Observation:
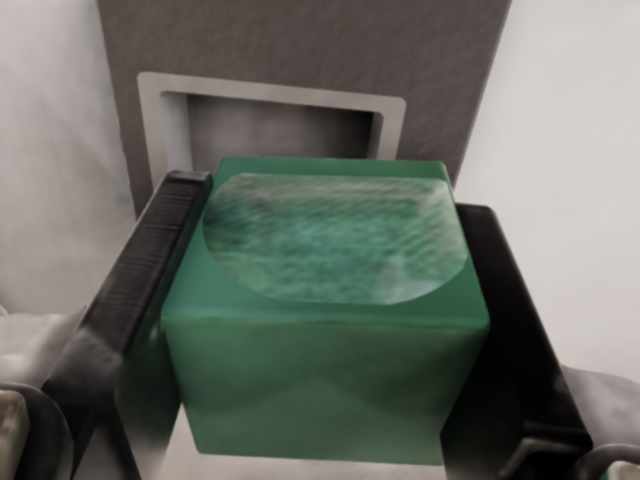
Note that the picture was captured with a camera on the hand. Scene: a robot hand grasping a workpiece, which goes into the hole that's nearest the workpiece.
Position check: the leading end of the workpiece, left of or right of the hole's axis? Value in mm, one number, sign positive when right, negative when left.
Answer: 13.0
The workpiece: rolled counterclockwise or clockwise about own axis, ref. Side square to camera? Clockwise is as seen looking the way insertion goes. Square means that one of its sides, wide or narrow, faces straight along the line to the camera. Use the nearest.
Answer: Counterclockwise
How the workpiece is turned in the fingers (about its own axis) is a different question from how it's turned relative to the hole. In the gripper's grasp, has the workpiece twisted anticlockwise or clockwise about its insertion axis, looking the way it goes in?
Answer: Anticlockwise
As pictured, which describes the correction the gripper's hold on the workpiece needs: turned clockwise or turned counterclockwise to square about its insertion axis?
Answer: It needs to be turned clockwise.
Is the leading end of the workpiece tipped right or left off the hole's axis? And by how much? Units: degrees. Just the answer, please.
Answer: Right, 1°
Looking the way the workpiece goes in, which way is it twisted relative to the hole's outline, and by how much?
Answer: Counterclockwise, 5°
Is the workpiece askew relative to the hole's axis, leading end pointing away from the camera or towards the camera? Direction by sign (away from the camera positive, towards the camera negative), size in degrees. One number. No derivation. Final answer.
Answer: -1
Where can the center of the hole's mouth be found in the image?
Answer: (269, 184)
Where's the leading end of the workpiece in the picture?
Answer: (330, 230)
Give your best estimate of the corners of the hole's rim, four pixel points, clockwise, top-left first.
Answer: (158, 89), (384, 112), (358, 260), (176, 243)
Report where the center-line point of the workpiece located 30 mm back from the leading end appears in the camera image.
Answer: (322, 364)
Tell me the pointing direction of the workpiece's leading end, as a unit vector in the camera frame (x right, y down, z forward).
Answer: [0.05, -0.62, 0.78]
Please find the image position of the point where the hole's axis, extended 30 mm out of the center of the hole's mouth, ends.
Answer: (247, 281)
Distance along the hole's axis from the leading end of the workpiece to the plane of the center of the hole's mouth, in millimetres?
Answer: 15.6 mm
